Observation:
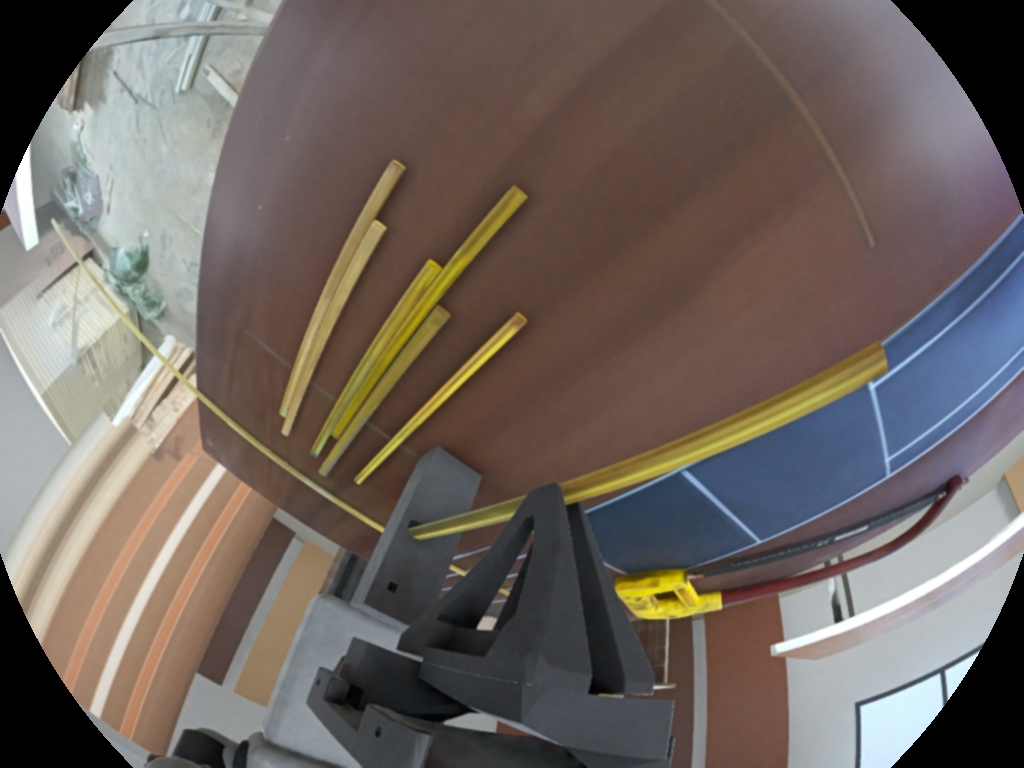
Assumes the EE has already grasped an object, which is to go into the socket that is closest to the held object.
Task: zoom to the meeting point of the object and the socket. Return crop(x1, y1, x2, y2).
crop(360, 480, 460, 580)
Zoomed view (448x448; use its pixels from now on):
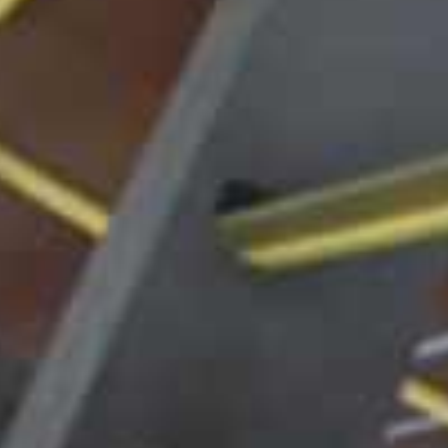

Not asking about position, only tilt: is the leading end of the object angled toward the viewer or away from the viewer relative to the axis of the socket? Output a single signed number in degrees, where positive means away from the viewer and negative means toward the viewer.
1.7

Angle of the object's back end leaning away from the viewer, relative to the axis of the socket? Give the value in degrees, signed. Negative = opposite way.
-1.7

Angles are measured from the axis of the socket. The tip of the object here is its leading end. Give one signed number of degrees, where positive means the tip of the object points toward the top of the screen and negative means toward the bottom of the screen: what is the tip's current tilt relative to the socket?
5.8

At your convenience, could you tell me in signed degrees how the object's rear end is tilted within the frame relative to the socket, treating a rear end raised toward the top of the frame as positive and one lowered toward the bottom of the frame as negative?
-5.8°

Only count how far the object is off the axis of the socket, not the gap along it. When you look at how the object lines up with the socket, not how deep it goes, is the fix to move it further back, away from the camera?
Yes

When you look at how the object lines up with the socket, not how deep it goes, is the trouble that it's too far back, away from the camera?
No

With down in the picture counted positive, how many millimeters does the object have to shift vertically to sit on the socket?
-3 mm

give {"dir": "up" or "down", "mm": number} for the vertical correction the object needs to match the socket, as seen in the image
{"dir": "up", "mm": 3}

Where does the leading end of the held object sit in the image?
(246, 242)

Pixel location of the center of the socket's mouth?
(258, 214)

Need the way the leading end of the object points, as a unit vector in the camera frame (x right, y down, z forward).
[-0.65, 0.42, 0.63]

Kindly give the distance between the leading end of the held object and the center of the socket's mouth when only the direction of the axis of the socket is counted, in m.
0.002

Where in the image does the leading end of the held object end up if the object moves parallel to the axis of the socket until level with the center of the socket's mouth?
(242, 244)
